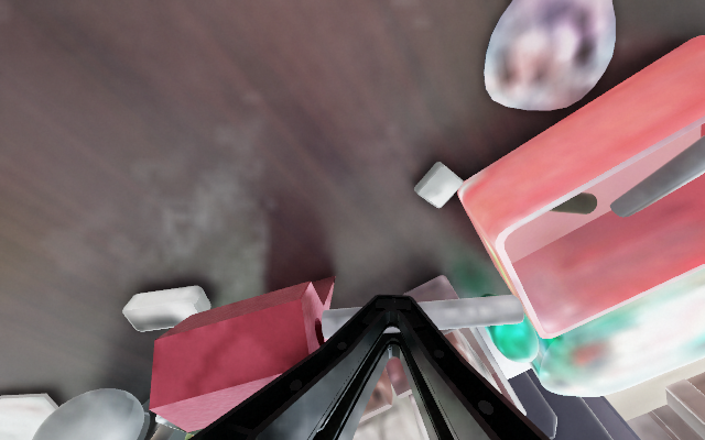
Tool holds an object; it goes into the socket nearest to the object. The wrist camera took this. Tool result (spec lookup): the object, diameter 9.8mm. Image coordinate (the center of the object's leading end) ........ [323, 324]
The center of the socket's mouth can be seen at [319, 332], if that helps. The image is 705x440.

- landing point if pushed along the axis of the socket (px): [316, 326]
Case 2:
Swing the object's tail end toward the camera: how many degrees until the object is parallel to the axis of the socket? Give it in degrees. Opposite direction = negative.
+4
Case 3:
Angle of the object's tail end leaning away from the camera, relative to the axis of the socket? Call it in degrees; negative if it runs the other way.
+4
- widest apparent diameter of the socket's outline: 32 px
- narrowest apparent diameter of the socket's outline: 8 px
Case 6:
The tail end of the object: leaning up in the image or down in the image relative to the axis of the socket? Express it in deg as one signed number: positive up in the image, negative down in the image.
-10
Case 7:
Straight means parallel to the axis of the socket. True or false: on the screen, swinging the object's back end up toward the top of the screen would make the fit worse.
False
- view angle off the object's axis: 81 degrees
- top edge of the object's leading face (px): [322, 310]
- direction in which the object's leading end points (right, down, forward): [-1.00, 0.09, 0.03]
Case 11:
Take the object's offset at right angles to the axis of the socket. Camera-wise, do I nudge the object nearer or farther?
farther
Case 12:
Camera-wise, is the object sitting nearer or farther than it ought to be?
nearer
